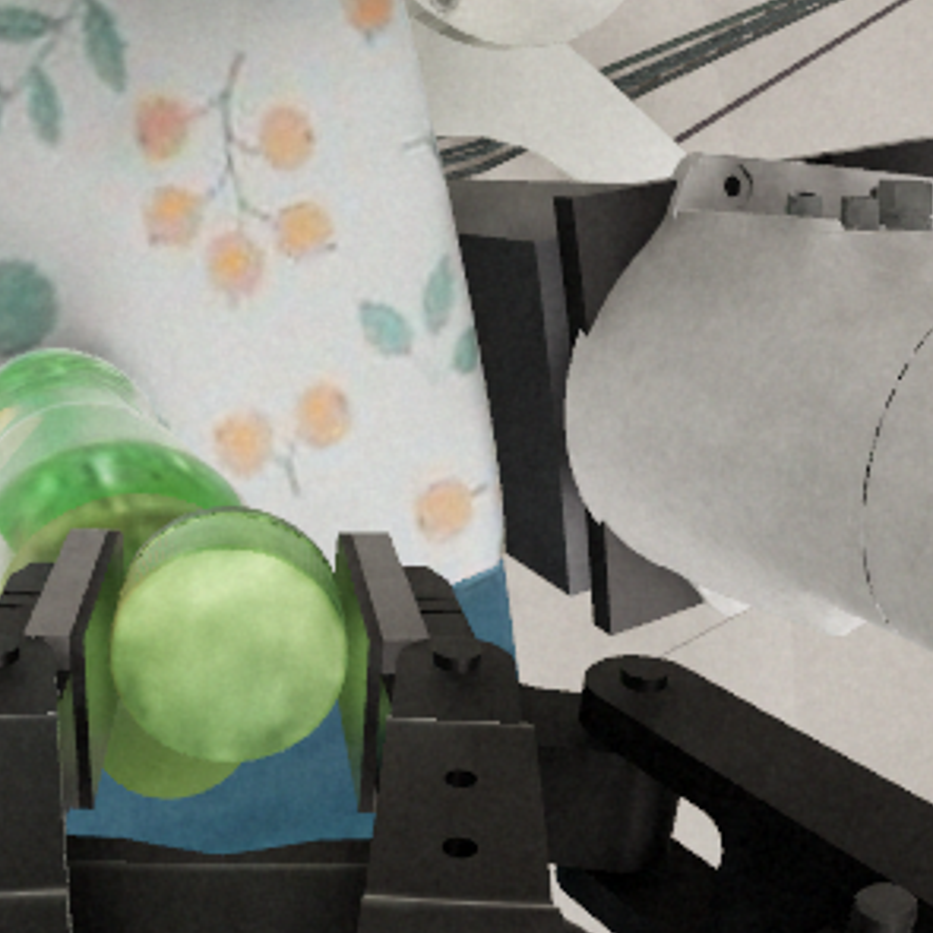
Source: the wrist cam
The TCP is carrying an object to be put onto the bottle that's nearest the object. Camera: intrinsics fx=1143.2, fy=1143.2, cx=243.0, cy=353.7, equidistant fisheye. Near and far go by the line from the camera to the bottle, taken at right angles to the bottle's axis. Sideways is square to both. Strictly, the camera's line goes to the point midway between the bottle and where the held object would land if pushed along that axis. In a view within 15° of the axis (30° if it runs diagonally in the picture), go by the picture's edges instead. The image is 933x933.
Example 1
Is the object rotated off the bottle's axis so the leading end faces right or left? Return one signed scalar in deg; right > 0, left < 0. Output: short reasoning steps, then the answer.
Leading end at [230, 611]
10 mm back along its center line: [228, 639]
If it were straight, that would be at [248, 639]
The difference has a component of 17.6 px left
At about 7.77 px/mm, that's 17.6 / 7.77 = 2.3 mm
Its back end leans asin(2.3 / 10) = 13° that way, so its leading end points right
=> 13

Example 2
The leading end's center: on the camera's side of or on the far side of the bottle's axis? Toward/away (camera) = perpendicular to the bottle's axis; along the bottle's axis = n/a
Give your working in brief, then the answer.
Leading end at [230, 611], bottle at [175, 727]
Gap along the axis ≈ 9.9 mm
Pushed straight on, it lands at [214, 587]
Its miss has a component of 107.4 px towards the camera
Scale that way ≈ 6.06 px/mm
Offset = 107.4 / 6.06 = 17.7 mm
=> Camera's side

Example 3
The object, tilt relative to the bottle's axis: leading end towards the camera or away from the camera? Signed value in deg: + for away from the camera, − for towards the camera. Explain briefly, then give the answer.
Leading end at [230, 611]
10 mm back along its center line: [228, 639]
If it were straight, that would be at [248, 639]
The difference has a component of 7.2 px towards the camera
At about 6.92 px/mm, that's 7.2 / 6.92 = 1.0 mm
Its back end leans asin(1.0 / 10) = 6° that way, so its leading end points away from the camera
=> 6

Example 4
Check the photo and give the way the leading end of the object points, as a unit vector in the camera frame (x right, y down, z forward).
[0.01, -0.15, 0.99]

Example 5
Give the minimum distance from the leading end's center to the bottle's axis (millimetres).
23.0 mm
